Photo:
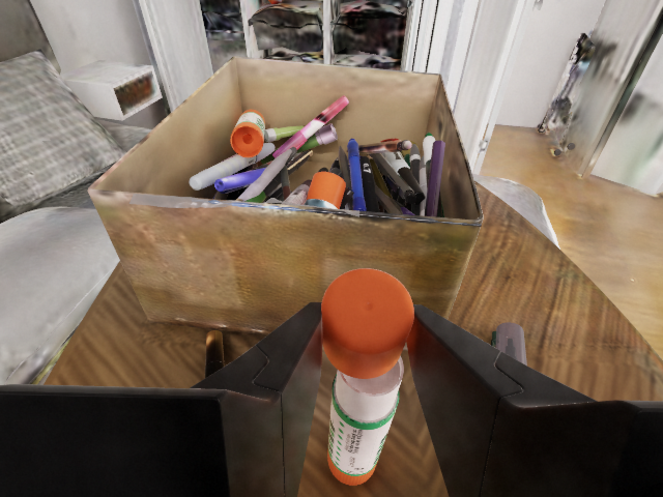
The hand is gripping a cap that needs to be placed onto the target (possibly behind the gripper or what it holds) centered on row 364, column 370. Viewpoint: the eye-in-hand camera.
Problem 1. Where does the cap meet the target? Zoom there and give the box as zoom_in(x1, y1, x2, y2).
zoom_in(240, 230, 440, 430)
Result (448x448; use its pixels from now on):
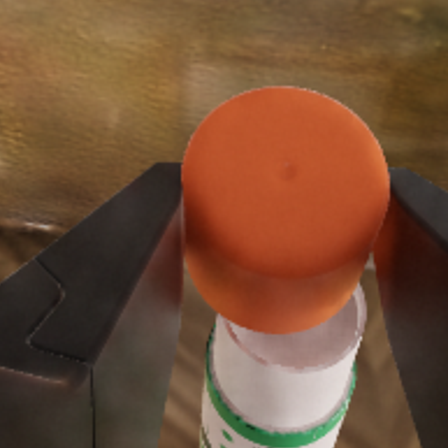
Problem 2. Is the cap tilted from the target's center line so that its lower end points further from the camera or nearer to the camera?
Further
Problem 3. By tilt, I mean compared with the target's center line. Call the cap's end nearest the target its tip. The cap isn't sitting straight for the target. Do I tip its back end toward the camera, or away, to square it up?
Away
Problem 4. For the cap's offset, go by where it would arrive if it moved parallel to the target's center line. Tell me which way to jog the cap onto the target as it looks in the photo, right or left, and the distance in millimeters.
Right, 4.3 millimeters
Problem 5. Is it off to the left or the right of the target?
left
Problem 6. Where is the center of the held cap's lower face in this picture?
(273, 243)
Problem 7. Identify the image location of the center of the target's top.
(292, 301)
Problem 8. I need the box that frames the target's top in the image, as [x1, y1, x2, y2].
[218, 238, 366, 373]
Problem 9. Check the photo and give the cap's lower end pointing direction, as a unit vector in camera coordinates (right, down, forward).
[0.01, 0.58, 0.81]
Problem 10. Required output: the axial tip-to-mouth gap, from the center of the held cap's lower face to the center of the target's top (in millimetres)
14.6 mm
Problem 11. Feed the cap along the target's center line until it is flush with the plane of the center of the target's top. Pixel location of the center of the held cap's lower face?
(265, 295)
